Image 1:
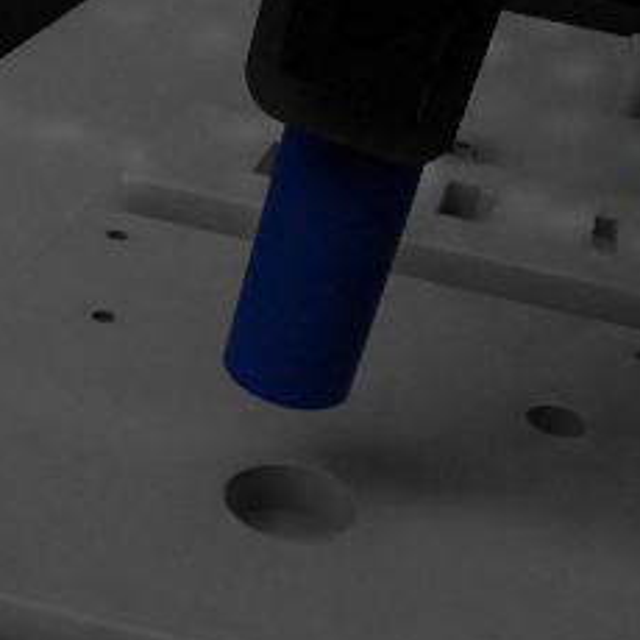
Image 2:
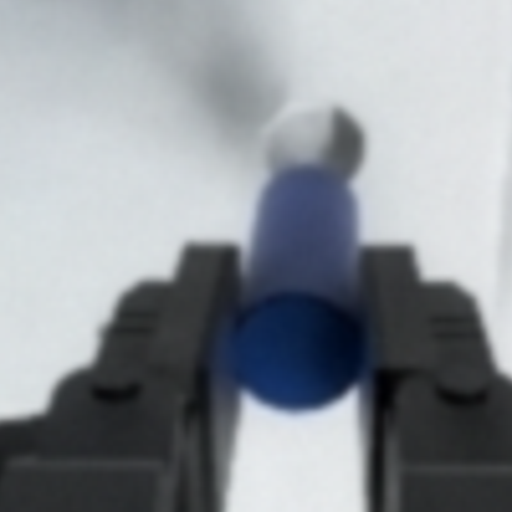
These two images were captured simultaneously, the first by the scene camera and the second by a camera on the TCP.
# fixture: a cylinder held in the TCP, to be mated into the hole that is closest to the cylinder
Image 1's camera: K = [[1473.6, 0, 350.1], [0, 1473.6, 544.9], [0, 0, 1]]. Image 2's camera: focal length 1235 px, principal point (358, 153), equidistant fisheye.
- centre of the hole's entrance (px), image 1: (292, 499)
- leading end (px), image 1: (285, 376)
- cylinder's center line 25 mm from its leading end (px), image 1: (342, 188)
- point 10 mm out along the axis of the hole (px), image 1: (303, 433)
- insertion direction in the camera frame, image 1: [-0.16, 0.81, 0.56]
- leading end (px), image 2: (307, 213)
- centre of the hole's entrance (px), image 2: (312, 148)
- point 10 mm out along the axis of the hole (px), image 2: (311, 174)
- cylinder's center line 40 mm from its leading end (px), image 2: (299, 323)
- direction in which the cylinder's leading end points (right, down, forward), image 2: [-0.01, -0.30, 0.95]
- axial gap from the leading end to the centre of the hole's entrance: 17.1 mm
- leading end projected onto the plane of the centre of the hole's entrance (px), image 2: (310, 166)
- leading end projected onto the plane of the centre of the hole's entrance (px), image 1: (267, 492)

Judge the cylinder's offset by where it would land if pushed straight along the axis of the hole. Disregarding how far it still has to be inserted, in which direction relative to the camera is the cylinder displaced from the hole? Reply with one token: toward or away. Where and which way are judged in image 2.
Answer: away

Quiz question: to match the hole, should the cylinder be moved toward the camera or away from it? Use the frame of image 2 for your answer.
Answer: Toward it

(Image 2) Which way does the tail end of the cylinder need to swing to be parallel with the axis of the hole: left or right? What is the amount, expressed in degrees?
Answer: right, 1 degree

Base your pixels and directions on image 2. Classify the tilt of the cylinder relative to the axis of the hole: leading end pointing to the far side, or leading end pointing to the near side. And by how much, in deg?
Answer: far side, 7 degrees
